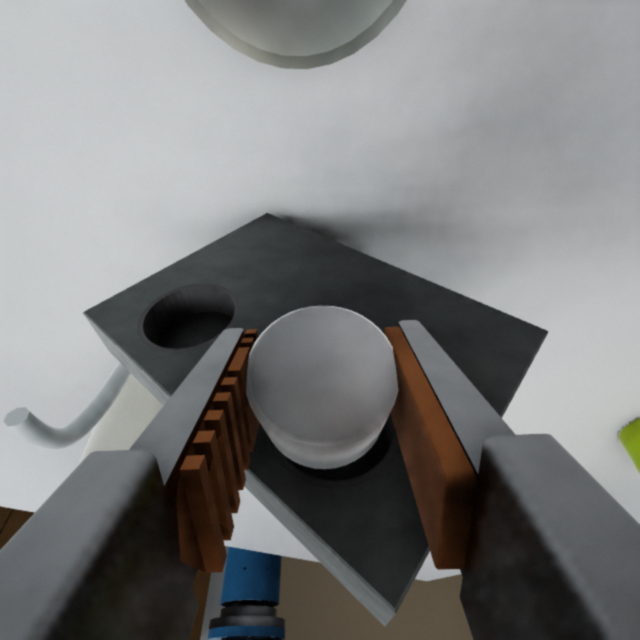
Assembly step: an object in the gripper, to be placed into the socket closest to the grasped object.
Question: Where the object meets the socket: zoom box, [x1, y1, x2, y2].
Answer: [170, 240, 460, 530]
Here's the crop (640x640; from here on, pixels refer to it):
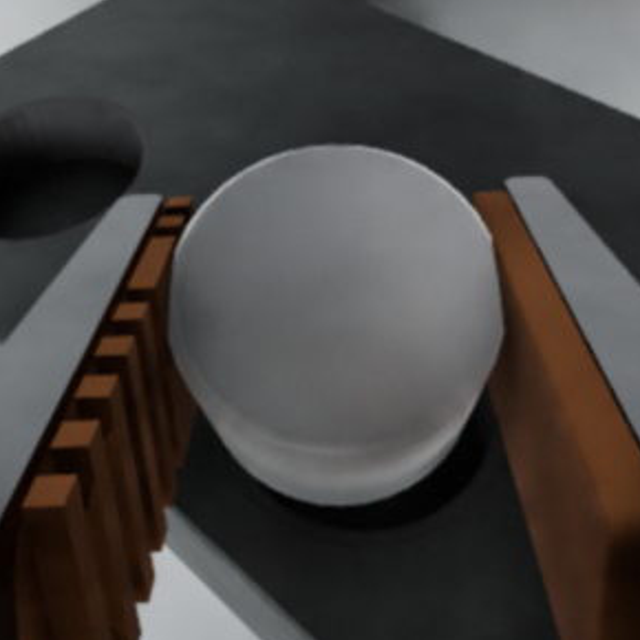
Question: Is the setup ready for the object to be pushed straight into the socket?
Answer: No. Swing the object's tail end 14° away from the camera, pivoting on its leading end. Move the object 2.1 mm right and 0.6 mm away from the camera. Then push it straight in.
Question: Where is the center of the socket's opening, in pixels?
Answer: (361, 397)
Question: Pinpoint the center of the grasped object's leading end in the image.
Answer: (339, 359)
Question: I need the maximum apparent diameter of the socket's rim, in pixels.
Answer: 264 px
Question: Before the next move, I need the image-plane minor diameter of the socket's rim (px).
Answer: 238 px
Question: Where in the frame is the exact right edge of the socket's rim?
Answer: (493, 393)
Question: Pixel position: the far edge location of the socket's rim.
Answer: (357, 291)
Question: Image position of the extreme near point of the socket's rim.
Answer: (367, 531)
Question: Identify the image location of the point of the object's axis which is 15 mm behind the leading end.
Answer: (335, 299)
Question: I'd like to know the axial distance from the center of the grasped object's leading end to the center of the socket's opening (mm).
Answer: 8.1 mm
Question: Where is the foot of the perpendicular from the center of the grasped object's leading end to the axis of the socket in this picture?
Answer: (361, 353)
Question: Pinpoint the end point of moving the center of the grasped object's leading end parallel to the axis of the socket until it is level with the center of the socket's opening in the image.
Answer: (341, 402)
